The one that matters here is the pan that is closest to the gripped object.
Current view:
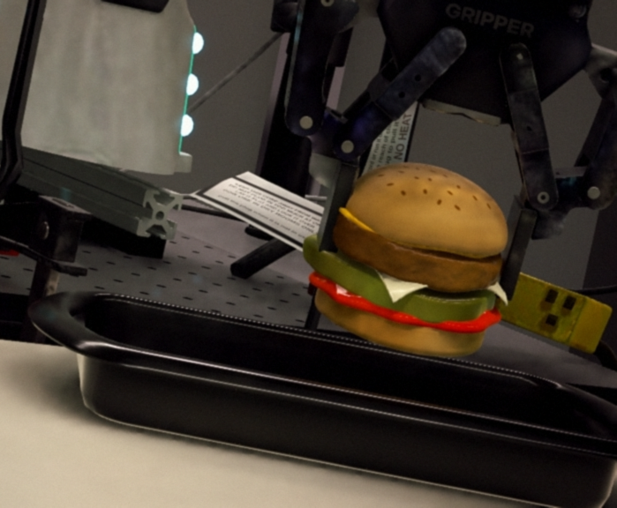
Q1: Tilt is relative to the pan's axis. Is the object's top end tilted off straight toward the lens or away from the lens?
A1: Toward the lens, 10 degrees.
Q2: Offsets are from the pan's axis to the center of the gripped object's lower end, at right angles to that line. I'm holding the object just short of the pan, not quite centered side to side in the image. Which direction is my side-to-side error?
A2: Rightward.
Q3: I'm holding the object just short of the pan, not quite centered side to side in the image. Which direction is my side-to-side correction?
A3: Leftward.
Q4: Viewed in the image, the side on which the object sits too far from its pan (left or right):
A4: Right
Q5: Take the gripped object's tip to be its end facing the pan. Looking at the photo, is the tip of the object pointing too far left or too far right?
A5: It's pointing too far left.
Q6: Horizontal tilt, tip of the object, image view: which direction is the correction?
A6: Right
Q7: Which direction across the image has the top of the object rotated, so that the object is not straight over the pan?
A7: Right
